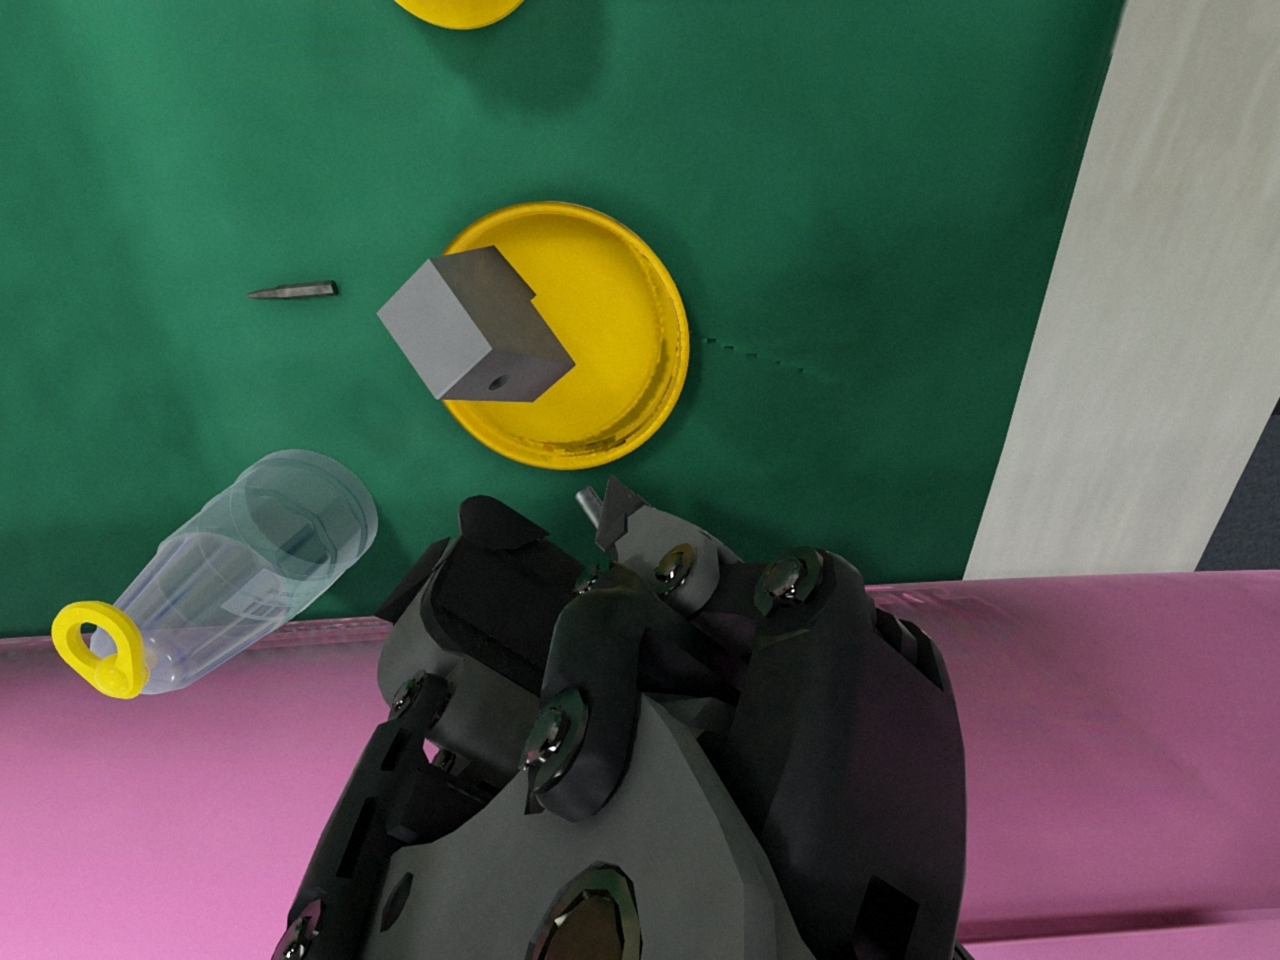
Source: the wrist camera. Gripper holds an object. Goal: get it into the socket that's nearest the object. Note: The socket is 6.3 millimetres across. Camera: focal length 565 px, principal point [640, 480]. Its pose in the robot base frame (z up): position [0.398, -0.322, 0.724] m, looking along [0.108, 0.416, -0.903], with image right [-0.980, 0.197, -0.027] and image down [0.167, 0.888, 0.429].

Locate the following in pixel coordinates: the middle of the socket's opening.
[499, 382]
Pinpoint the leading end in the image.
[582, 490]
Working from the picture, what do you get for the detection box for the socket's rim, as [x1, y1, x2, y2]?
[488, 374, 511, 390]
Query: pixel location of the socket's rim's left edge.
[488, 389]
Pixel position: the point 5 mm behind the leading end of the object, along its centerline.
[594, 507]
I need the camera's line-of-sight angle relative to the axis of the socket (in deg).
70°
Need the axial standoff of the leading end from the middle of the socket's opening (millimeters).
33.0 mm
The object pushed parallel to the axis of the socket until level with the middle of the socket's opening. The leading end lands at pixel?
[504, 381]
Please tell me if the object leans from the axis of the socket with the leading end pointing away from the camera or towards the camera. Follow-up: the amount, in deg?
towards, 1°
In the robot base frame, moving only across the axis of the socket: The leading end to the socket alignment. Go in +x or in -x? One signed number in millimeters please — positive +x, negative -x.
0.8
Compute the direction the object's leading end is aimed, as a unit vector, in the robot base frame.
[0.44, -0.81, -0.39]
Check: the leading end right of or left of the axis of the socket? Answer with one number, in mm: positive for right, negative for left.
1.1
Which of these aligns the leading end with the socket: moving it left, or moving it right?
left
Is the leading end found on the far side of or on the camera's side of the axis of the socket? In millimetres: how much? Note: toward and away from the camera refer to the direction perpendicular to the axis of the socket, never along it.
far side, 1.2 mm
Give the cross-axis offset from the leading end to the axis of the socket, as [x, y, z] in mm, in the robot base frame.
[0.8, -0.3, 1.4]
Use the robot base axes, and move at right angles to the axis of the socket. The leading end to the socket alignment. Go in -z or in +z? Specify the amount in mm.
+z, 1.4 mm
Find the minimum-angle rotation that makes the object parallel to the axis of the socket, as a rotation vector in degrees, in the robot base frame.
[0, 0, 0]
